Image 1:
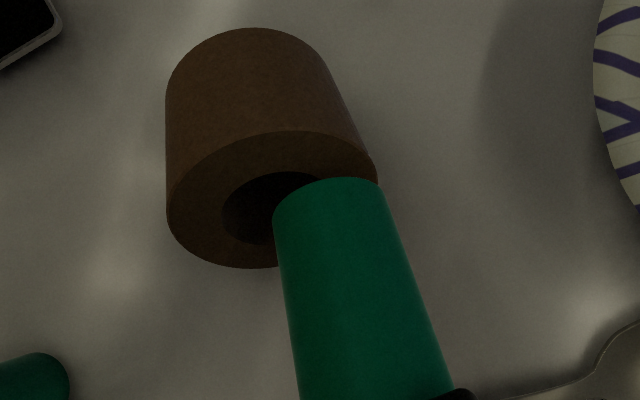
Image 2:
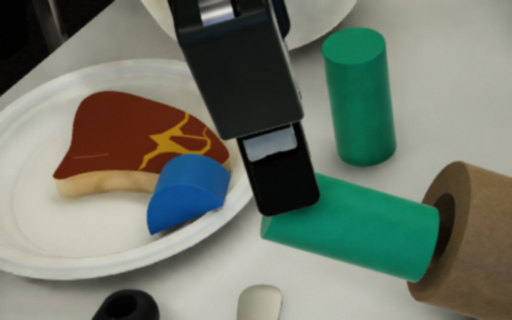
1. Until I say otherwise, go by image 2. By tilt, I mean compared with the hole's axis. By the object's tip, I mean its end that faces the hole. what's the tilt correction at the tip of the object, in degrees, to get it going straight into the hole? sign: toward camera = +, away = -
-5°
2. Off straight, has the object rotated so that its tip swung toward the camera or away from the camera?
Toward the camera
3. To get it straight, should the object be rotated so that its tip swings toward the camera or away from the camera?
Away from the camera
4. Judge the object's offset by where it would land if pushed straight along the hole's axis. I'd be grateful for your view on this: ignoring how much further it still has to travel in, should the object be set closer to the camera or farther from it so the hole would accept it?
farther
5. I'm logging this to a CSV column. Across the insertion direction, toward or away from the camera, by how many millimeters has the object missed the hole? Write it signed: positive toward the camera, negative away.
10.7
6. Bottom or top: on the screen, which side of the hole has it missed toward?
bottom
